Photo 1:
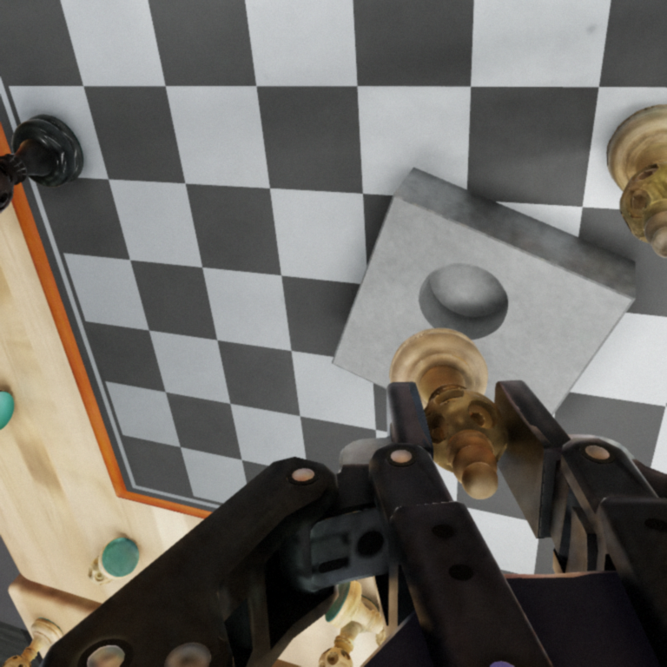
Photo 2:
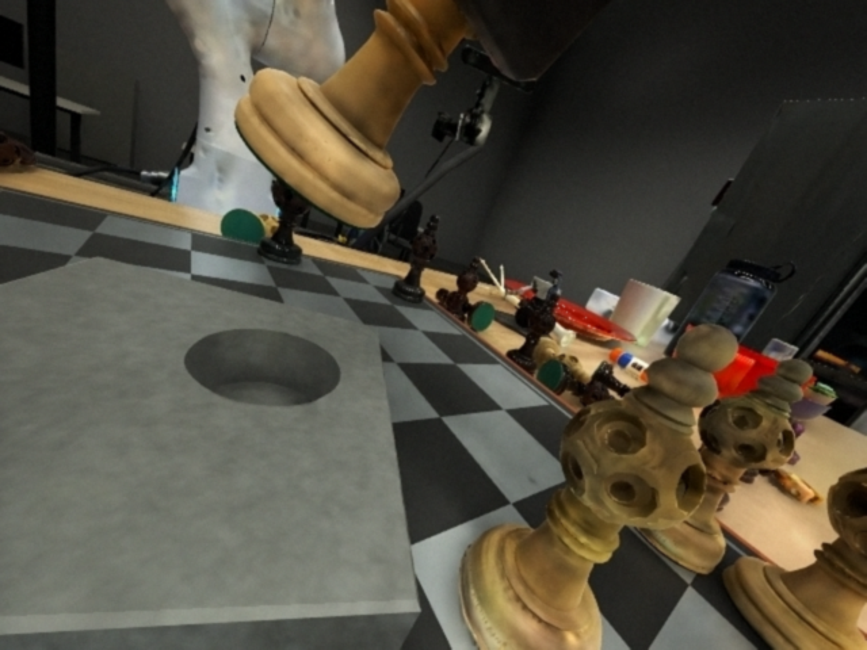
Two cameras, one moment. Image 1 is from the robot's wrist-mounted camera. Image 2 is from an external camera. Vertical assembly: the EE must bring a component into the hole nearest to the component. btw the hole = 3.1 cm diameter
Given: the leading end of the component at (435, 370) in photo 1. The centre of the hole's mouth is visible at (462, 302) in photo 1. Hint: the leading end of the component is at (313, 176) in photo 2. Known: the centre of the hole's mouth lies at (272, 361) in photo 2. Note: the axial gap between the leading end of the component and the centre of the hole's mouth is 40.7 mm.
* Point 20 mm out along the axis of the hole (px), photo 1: (450, 332)
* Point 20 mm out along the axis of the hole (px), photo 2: (291, 279)
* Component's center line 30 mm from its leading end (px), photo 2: (422, 19)
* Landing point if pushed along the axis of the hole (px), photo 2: (269, 361)
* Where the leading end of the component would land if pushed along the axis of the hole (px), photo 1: (462, 303)

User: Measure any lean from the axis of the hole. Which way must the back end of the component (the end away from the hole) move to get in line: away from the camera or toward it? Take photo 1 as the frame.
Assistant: Away from the camera

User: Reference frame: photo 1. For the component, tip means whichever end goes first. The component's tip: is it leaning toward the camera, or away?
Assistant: away

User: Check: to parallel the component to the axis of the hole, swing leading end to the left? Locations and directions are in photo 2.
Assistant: No
